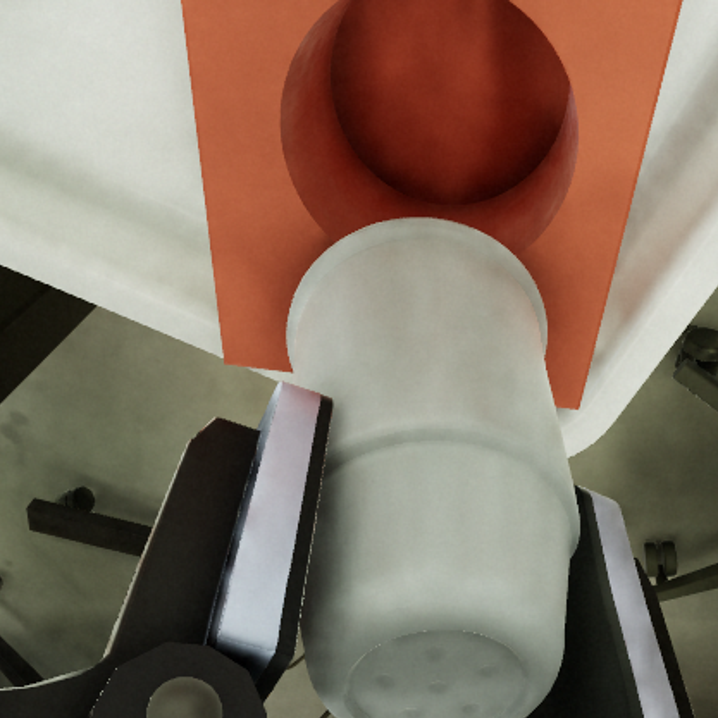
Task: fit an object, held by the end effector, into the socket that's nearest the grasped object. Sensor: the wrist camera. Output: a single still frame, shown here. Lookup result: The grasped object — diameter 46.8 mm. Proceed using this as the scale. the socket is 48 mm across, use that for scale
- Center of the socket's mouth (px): (427,146)
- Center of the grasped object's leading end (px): (418,339)
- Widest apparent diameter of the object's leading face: 257 px
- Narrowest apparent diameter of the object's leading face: 224 px
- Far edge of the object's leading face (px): (389,438)
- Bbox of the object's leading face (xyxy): [288, 215, 544, 440]
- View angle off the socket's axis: 19°
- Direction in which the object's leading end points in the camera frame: [-0.06, -0.58, 0.81]
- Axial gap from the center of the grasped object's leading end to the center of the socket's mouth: 5.2 mm
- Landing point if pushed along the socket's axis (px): (421,324)
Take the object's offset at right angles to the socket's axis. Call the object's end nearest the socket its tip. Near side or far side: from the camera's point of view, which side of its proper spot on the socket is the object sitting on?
Far side
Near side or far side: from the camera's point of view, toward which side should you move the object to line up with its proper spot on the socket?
Near side
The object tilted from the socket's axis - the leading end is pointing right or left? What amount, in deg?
8° left
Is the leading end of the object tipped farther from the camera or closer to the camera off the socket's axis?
Farther
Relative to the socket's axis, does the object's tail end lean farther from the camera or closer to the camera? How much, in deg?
4° closer
